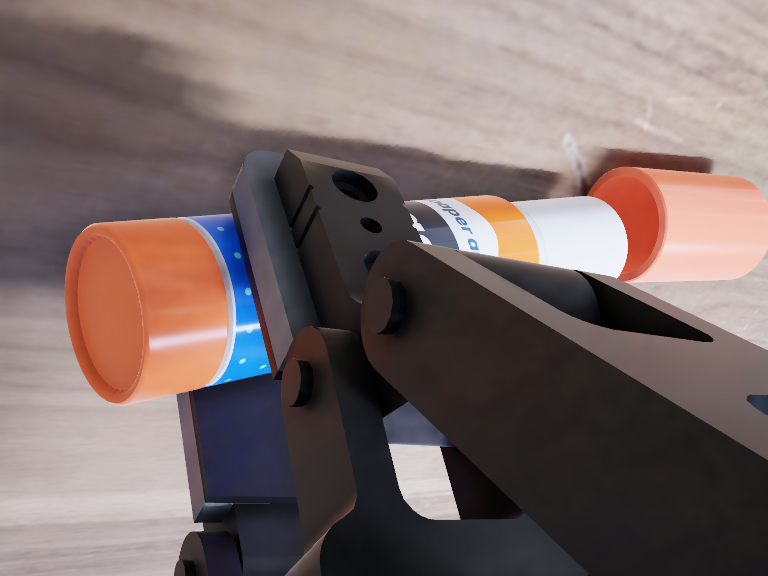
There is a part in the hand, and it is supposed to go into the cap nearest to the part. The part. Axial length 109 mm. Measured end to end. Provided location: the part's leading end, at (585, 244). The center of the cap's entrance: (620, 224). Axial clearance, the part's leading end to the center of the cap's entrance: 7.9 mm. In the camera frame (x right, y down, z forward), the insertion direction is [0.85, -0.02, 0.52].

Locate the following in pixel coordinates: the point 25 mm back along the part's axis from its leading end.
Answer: (511, 255)
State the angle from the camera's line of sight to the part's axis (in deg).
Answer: 35 degrees
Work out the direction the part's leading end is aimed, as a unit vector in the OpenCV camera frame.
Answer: [0.73, -0.12, 0.67]
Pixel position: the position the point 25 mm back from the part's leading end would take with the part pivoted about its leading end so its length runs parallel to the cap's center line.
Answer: (493, 243)
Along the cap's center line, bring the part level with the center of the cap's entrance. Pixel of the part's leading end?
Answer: (612, 244)
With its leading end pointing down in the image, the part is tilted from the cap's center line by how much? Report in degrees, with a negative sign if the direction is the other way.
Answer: -5
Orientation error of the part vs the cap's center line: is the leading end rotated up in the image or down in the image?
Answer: up
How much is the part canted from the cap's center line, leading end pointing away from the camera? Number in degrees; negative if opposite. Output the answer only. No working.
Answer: 11
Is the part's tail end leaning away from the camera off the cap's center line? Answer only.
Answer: no
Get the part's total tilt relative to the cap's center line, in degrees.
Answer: 12 degrees
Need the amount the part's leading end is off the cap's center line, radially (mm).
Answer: 5 mm
